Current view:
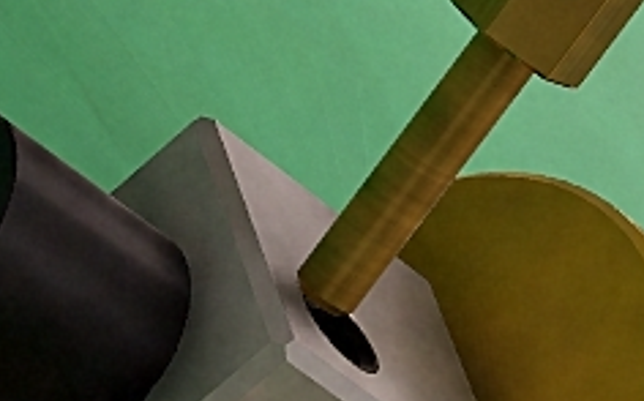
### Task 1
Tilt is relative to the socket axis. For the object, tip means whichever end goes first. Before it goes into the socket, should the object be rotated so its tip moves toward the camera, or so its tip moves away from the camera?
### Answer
It should be rotated so its tip moves away from the camera.

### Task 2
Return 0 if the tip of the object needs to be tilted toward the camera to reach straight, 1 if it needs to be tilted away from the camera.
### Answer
1

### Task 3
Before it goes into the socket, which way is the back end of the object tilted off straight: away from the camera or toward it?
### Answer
The back end is tilted 6° away from the camera.

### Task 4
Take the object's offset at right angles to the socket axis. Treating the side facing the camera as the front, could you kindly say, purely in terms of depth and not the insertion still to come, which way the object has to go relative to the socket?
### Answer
Toward the back

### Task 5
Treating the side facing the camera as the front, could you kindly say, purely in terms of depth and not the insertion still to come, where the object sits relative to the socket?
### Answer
In front of it

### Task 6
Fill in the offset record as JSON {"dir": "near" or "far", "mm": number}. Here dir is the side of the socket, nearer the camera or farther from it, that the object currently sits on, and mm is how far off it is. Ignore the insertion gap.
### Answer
{"dir": "near", "mm": 2}

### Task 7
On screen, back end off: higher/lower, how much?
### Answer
Higher, 12°

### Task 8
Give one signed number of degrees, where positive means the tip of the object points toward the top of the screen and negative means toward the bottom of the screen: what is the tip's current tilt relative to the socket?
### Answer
-12

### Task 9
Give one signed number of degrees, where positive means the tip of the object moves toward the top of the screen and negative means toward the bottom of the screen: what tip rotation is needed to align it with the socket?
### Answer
12

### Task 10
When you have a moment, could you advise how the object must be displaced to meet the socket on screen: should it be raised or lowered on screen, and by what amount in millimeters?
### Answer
Lowered, 3 mm

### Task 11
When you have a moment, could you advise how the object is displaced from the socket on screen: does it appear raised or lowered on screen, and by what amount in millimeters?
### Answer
Raised, 3 mm

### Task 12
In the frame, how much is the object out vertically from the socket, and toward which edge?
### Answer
3 mm, toward the top edge
